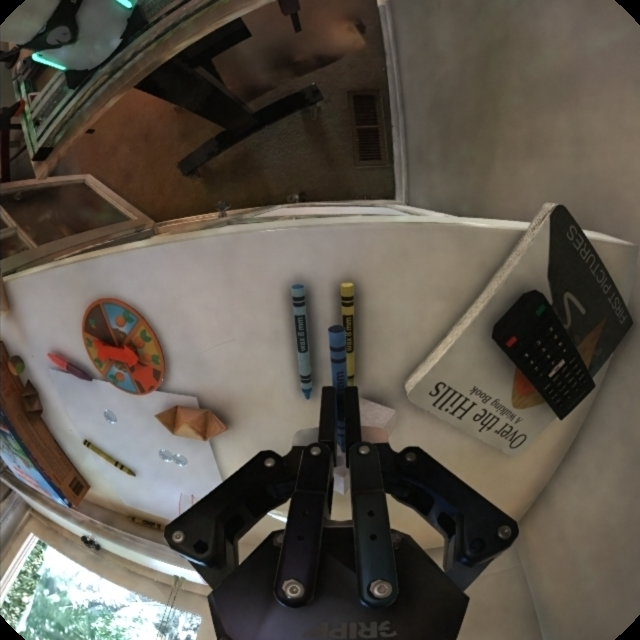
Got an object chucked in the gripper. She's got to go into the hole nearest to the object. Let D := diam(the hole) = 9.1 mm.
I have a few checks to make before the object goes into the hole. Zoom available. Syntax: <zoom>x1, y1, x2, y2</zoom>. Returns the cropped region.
<zoom>290, 400, 390, 500</zoom>
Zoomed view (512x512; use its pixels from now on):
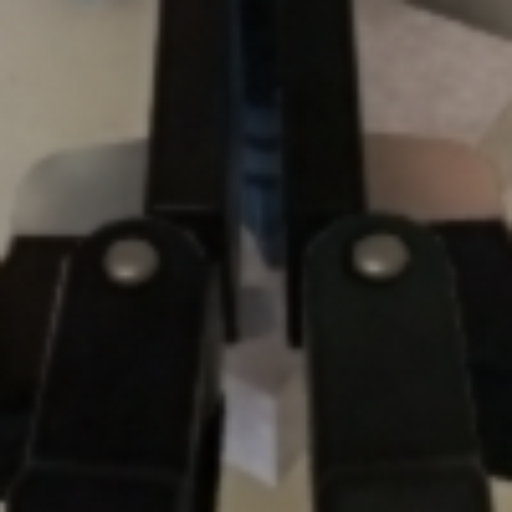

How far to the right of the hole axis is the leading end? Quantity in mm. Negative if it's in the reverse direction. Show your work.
Leading end at (275,265), hole at (245,312)
Gap along the axis ≈ 3.7 mm
Pushed straight in, it lands at (276,284)
Its miss has a component of 30.8 px right
Scale that way ≈ 8.17 px/mm
Offset = 30.8 / 8.17 = 3.8 mm
Answer: 3.8

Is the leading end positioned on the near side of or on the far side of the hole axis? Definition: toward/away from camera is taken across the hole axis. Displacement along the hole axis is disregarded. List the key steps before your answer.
Leading end at (275,265), hole at (245,312)
Gap along the axis ≈ 3.7 mm
Pushed straight in, it lands at (276,284)
Its miss has a component of 26.1 px to the far side
Scale that way ≈ 6.1 px/mm
Offset = 26.1 / 6.1 = 4.3 mm
Answer: far side

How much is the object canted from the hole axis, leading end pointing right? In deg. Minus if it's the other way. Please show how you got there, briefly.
Leading end at (275,265)
30 mm back along its center line: (266,91)
If it were straight, that would be at (272,90)
The difference has a component of 5.8 px left
At about 9.11 px/mm, that's 5.8 / 9.11 = 0.6 mm
Its rear end leans asin(0.6 / 30) = 1° that way, so its leading end points right
Answer: 1
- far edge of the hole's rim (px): (245,284)
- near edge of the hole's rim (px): (246,340)
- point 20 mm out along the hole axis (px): (241,203)
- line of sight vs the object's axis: 40°
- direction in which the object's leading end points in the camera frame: [0.08, 0.91, 0.41]
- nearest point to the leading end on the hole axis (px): (245,293)
